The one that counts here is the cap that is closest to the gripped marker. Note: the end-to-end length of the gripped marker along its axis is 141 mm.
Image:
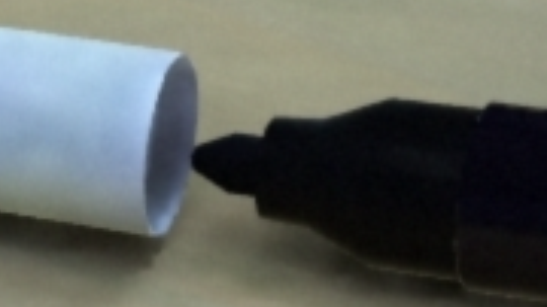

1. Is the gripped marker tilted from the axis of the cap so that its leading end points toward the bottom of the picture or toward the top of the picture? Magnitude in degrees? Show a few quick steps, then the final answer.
Leading end at (190, 157)
20 mm back along its center line: (439, 190)
If it were straight, that would be at (439, 195)
The difference has a component of 4.5 px toward the top of the picture
At about 13.0 px/mm, that's 4.5 / 13.0 = 0.3 mm
Its rear end leans asin(0.3 / 20) = 1° that way, so its leading end points toward the bottom of the picture
Answer: 1° down

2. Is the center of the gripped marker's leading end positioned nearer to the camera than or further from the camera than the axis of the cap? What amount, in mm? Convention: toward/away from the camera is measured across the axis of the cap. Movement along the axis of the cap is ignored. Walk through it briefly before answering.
Leading end at (190, 157), cap at (171, 144)
Gap along the axis ≈ 0.9 mm
Pushed straight in, it lands at (179, 155)
Its miss has a component of 9.7 px further from the camera
Scale that way ≈ 3.29 px/mm
Offset = 9.7 / 3.29 = 2.9 mm
Answer: 2.9 mm further

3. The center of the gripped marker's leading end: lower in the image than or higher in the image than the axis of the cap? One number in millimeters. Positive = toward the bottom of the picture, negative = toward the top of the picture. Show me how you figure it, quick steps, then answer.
Leading end at (190, 157), cap at (171, 144)
Gap along the axis ≈ 0.9 mm
Pushed straight in, it lands at (179, 155)
Its miss has a component of 9.2 px toward the bottom of the picture
Scale that way ≈ 12.9 px/mm
Offset = 9.2 / 12.9 = 0.7 mm
Answer: 0.7
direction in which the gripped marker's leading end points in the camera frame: [-0.96, -0.13, 0.23]
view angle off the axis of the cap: 75°
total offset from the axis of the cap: 3.0 mm
